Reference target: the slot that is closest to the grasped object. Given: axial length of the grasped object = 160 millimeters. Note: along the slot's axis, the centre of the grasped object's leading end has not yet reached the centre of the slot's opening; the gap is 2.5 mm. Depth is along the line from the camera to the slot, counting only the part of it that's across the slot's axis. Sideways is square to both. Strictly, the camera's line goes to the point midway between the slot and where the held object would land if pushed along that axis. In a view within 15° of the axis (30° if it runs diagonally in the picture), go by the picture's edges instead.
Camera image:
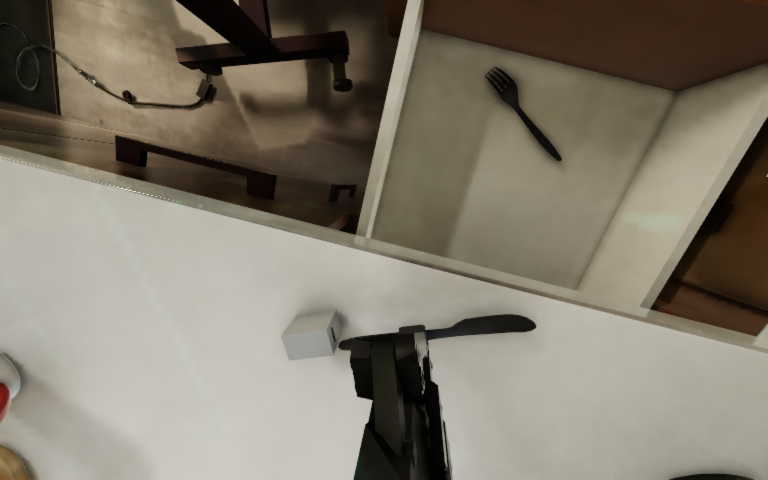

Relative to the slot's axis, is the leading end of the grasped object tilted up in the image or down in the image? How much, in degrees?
1° down

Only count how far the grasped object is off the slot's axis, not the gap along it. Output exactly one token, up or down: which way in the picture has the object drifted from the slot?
down

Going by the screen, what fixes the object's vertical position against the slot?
Bring it higher

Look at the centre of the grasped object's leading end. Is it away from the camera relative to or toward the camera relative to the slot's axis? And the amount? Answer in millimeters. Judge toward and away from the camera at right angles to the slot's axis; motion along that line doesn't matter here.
Can't tell exactly from this view: probably between 1 mm toward and 9 mm away. I'd look again from closer, or from another side.

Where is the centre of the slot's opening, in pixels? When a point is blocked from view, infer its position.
[333, 334]

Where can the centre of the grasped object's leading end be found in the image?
[338, 346]

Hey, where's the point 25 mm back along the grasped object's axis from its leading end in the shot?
[367, 342]

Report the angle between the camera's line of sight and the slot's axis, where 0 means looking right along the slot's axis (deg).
70

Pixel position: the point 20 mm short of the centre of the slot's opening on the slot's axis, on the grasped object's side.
[356, 331]

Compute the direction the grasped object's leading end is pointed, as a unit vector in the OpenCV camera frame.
[-0.98, 0.17, 0.10]

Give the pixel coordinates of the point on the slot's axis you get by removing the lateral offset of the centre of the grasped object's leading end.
[336, 334]

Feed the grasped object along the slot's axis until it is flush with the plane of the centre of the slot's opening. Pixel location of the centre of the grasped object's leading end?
[335, 346]

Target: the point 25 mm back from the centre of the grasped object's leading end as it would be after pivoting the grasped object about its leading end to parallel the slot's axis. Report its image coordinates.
[367, 342]
